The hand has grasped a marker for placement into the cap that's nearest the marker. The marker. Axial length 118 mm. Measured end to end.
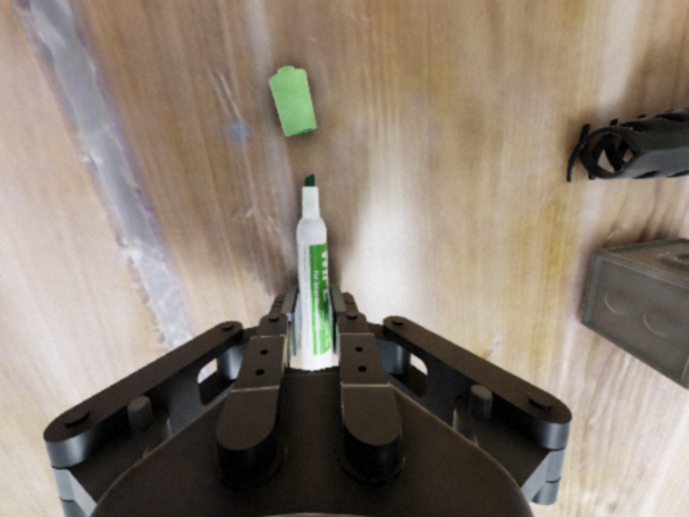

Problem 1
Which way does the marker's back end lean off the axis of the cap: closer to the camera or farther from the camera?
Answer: closer
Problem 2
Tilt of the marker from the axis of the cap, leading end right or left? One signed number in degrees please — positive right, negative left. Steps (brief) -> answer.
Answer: Leading end at [311, 173]
50 mm back along its center line: [314, 265]
If it were straight, that would be at [332, 259]
The difference has a component of 18.7 px left
At about 1.76 px/mm, that's 18.7 / 1.76 = 10.6 mm
Its back end leans asin(10.6 / 50) = 12° that way, so its leading end points right
=> +12
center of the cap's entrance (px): [300, 131]
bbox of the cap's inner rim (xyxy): [287, 127, 314, 135]
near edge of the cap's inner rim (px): [300, 130]
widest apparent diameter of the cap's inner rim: 28 px
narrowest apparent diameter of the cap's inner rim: 3 px
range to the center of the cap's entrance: 13.5 cm
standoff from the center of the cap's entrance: 20.6 mm
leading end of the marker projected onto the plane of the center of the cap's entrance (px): [300, 132]
